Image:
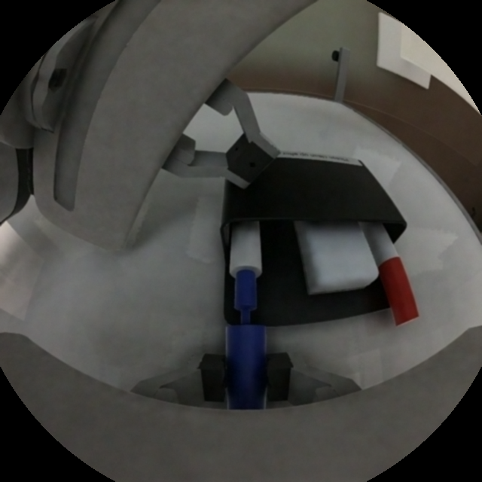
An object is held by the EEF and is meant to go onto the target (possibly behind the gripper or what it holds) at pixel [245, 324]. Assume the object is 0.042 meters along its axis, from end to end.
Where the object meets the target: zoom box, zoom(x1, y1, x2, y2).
zoom(190, 300, 290, 400)
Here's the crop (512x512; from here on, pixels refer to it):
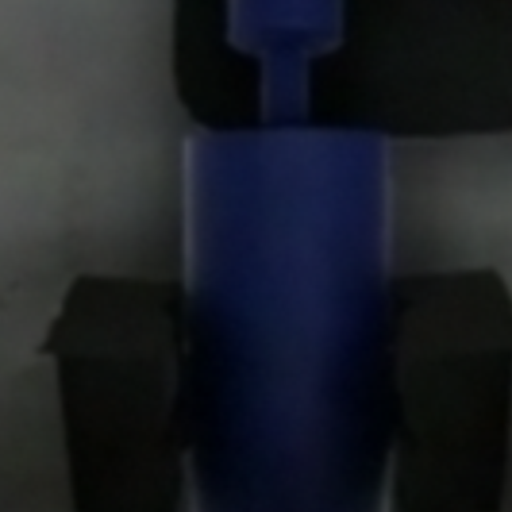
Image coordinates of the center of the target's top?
(285, 125)
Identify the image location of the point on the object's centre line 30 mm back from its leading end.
(289, 449)
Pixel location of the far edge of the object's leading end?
(286, 150)
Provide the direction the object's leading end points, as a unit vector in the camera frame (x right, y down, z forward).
[0.00, -0.84, 0.54]
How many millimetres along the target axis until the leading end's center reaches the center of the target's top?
2 mm
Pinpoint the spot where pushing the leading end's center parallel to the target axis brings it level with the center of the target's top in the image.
(286, 124)
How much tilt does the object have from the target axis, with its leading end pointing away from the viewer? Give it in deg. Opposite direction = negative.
-4
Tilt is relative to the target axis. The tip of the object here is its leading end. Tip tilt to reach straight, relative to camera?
4° away from the camera.
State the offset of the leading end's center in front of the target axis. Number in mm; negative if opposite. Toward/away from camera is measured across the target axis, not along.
0
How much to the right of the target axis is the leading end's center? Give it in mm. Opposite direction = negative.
0
